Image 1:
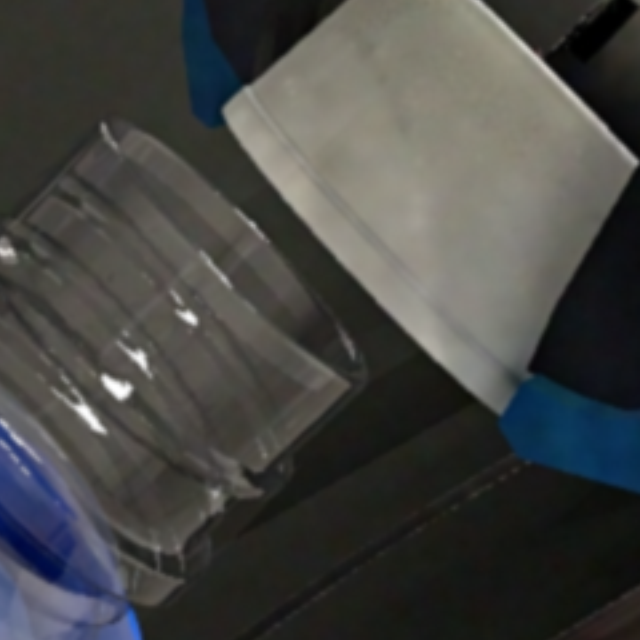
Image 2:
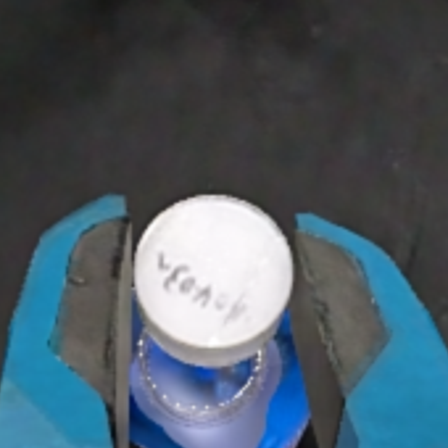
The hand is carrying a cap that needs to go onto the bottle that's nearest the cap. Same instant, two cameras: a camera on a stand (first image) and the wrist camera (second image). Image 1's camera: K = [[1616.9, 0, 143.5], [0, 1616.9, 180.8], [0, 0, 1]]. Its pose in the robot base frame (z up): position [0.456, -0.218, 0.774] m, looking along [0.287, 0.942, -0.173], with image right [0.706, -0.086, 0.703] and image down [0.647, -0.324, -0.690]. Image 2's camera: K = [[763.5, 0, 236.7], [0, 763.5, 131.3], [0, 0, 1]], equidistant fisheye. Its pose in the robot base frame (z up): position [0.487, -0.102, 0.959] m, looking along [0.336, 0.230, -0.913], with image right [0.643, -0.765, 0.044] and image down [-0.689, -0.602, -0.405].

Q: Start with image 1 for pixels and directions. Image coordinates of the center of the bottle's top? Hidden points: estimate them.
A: (238, 241)

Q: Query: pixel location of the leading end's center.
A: (369, 262)

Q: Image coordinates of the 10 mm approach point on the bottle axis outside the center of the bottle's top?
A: (319, 163)

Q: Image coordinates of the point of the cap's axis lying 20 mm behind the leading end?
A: (526, 117)

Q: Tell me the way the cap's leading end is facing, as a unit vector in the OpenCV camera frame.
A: [-0.71, 0.69, 0.15]

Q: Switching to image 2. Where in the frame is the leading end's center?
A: (212, 292)

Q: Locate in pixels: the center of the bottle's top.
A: (200, 351)

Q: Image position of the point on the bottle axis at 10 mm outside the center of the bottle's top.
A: (200, 346)

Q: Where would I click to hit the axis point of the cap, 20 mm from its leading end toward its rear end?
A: (212, 273)

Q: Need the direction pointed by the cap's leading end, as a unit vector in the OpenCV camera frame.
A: [-0.04, 0.42, 0.90]

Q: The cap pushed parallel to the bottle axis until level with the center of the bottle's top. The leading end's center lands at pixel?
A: (211, 296)

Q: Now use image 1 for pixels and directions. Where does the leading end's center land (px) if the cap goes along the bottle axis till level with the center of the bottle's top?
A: (325, 303)

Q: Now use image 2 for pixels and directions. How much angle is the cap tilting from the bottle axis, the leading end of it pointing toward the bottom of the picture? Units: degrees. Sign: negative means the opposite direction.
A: 1.2

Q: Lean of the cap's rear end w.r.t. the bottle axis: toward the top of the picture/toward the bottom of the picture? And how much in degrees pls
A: up, 1.2 degrees

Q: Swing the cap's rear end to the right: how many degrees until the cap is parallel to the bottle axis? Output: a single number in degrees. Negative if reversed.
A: 0.2

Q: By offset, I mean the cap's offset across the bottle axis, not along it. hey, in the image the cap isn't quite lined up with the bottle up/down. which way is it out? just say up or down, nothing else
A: up

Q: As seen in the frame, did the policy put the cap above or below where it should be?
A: Above

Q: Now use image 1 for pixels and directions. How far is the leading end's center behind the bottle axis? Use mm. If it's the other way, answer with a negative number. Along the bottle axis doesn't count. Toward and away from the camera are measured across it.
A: 12.2

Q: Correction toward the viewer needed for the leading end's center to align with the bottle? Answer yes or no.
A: yes
